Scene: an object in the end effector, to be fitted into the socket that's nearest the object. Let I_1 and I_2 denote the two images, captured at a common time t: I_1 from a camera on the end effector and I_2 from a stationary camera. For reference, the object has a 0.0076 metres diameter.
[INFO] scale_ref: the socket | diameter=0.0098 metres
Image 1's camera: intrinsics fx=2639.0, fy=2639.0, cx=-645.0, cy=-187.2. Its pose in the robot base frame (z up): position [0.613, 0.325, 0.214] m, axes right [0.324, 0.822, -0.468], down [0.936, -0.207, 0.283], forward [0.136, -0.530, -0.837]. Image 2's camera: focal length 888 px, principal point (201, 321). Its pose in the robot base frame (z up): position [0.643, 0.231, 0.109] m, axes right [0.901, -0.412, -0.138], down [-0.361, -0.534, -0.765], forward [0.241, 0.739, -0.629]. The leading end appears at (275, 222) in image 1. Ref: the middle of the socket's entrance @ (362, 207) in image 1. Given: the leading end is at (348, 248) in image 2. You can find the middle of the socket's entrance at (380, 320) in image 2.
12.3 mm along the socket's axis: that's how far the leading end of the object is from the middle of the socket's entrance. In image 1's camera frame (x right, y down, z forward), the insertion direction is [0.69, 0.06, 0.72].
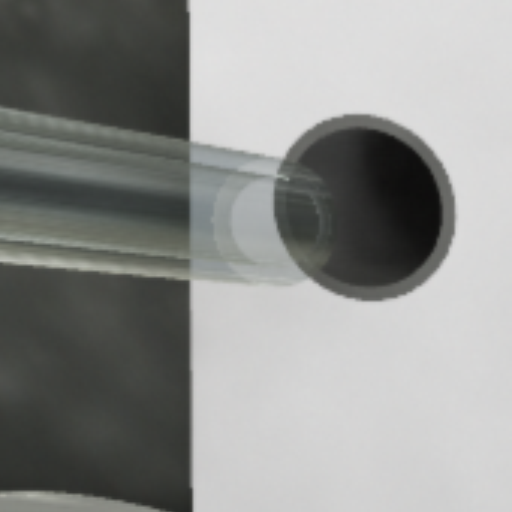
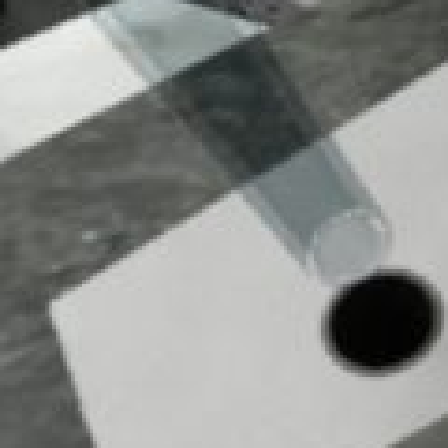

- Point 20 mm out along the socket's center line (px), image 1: (216, 223)
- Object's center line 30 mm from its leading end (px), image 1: (36, 189)
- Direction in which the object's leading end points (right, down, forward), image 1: [0.66, 0.17, 0.73]
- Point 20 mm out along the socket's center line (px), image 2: (317, 196)
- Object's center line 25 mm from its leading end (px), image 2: (195, 44)
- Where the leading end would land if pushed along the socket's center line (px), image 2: (383, 318)
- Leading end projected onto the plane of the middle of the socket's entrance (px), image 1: (362, 212)
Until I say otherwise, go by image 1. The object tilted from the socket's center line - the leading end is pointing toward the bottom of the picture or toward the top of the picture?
Down
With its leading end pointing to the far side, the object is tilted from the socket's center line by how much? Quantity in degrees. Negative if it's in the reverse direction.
+3
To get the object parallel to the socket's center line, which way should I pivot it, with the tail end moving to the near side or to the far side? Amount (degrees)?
Far side, 3°
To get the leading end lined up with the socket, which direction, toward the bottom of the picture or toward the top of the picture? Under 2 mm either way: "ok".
ok
